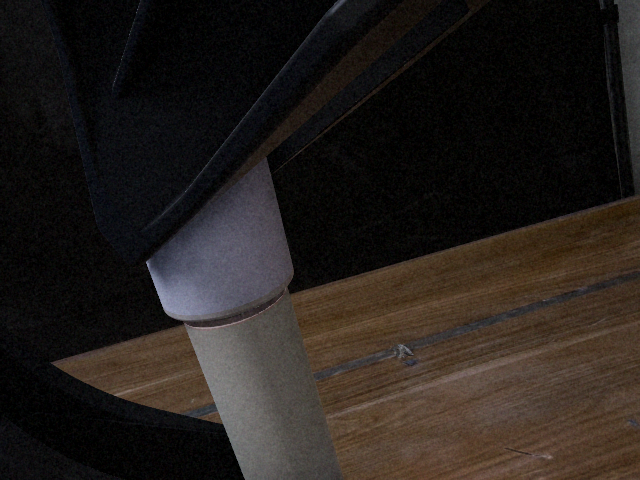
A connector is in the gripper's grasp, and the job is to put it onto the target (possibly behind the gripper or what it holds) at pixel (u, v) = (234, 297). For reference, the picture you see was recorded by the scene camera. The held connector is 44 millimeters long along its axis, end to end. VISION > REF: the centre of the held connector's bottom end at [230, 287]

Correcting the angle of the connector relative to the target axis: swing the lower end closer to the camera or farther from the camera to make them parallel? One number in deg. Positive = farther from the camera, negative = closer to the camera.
-1

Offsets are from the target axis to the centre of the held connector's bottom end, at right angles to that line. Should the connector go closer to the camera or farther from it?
Closer

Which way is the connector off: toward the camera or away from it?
Away from the camera, 3.4 mm.

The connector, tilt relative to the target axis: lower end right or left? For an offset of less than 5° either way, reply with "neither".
neither

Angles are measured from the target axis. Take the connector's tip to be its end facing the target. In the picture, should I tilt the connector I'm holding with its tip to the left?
No
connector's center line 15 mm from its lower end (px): [214, 233]
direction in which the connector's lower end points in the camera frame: [0.20, 0.92, 0.33]
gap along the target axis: 1.6 mm
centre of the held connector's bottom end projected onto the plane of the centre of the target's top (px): [232, 293]
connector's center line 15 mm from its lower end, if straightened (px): [212, 233]
